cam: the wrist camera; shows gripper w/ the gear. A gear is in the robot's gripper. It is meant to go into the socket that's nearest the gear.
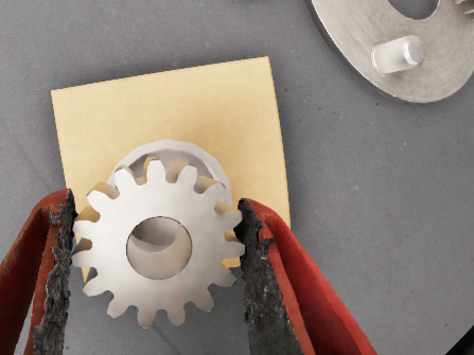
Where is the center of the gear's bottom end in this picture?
[153, 227]
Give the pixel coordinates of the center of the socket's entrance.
[168, 205]
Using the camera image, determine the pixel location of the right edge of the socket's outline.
[223, 204]
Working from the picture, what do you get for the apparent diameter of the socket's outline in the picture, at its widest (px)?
112 px
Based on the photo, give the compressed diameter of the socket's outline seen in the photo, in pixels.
107 px
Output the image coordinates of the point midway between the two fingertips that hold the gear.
[156, 215]
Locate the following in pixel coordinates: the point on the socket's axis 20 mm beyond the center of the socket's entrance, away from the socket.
[173, 217]
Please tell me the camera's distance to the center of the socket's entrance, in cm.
15.1 cm
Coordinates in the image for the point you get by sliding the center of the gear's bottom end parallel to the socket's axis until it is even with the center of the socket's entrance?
[149, 202]
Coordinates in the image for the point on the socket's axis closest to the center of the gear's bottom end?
[177, 230]
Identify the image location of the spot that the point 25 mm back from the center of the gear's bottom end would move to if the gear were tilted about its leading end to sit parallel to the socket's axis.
[157, 256]
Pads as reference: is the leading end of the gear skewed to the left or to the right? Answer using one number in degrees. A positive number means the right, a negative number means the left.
0
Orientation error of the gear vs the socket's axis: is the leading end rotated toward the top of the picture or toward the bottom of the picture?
down
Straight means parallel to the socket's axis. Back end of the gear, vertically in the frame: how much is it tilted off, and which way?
5°, up
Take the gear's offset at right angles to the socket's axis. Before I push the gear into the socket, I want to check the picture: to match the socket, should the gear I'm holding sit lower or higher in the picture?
lower
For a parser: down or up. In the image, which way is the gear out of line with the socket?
up
